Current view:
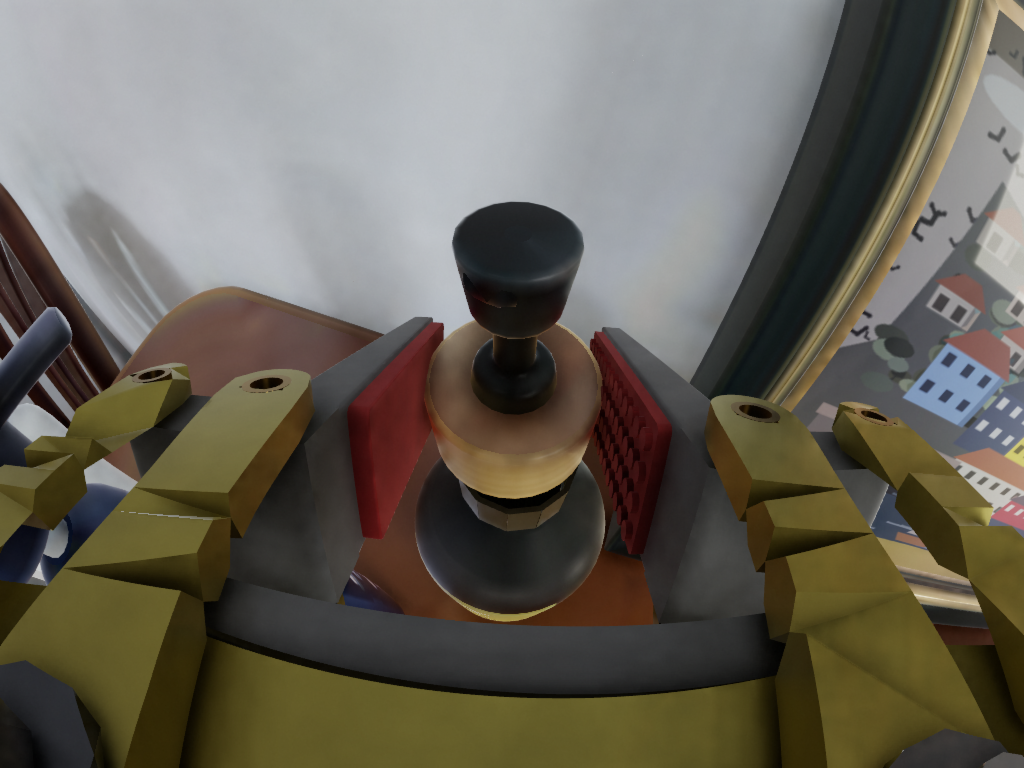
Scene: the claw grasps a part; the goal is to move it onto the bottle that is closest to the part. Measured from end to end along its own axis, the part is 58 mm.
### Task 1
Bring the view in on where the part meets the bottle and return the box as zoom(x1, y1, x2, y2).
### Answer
zoom(280, 150, 700, 570)
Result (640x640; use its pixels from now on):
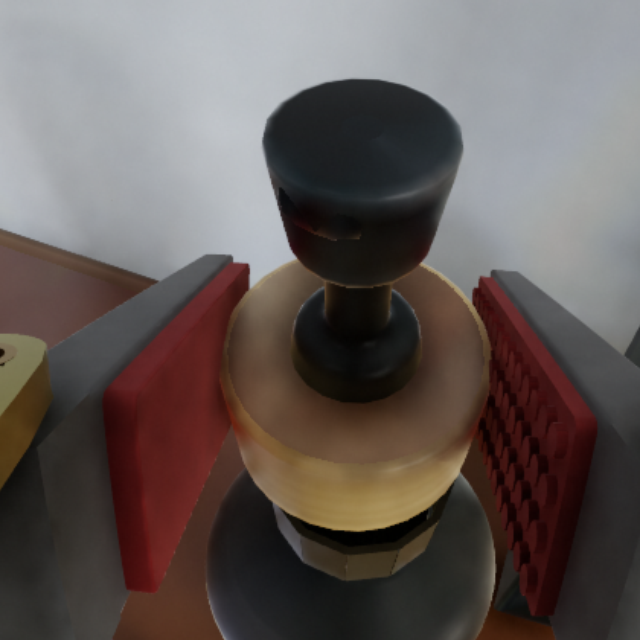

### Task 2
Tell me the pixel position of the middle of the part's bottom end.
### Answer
(353, 424)

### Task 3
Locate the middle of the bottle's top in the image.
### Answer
(361, 463)

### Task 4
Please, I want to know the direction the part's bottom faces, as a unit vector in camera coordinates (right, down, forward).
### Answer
[-0.02, 0.55, 0.83]

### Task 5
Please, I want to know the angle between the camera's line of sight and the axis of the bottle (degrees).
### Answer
22.9°

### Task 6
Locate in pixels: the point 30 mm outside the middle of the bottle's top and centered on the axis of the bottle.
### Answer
(371, 372)

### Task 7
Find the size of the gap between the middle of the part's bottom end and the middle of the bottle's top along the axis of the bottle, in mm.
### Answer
6.4 mm

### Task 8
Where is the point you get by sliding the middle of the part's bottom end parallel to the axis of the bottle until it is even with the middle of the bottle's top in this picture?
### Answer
(352, 440)

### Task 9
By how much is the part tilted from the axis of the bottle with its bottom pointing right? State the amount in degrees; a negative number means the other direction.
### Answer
1.1

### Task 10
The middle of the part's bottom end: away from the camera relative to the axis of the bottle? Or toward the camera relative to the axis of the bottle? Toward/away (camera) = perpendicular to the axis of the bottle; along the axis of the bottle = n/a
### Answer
Away

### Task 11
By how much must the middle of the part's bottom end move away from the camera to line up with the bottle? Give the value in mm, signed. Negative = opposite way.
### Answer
-4.1

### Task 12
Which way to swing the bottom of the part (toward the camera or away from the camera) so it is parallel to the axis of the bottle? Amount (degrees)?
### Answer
Away, 1.7°

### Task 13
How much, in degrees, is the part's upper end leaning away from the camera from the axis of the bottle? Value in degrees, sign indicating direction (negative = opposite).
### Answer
1.7

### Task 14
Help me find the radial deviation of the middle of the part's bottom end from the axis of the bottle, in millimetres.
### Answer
4.5 mm
